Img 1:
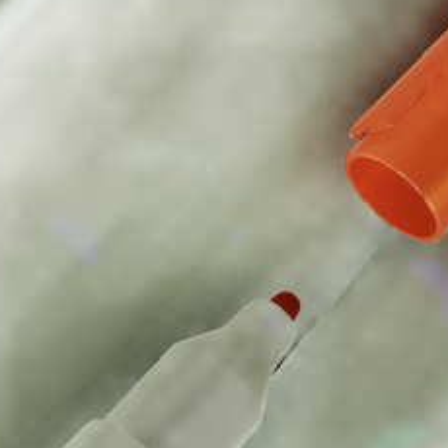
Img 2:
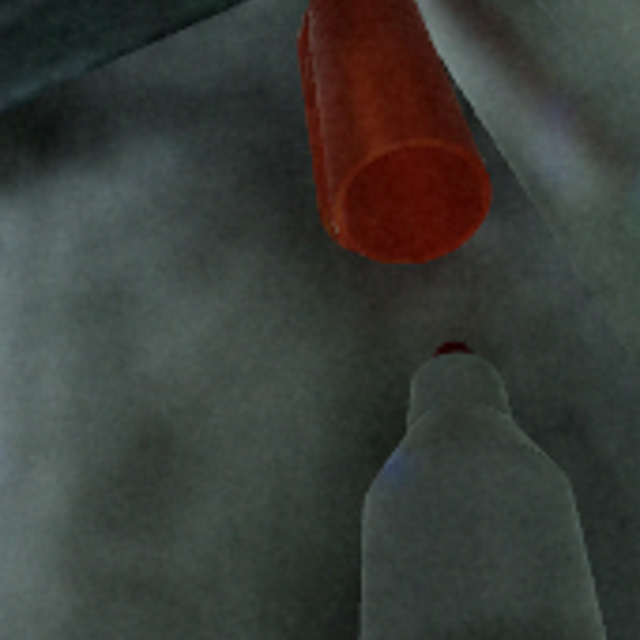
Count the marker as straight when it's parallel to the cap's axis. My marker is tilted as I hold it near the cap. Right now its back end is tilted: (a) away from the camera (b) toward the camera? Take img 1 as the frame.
b
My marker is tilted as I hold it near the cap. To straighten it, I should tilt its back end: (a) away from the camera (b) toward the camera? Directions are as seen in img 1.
a
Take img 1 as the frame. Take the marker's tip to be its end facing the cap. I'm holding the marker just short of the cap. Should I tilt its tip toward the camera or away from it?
Toward the camera.
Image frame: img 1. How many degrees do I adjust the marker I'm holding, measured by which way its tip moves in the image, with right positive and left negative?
1.8°
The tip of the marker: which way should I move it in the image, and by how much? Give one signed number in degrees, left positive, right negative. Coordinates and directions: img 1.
-1.8°
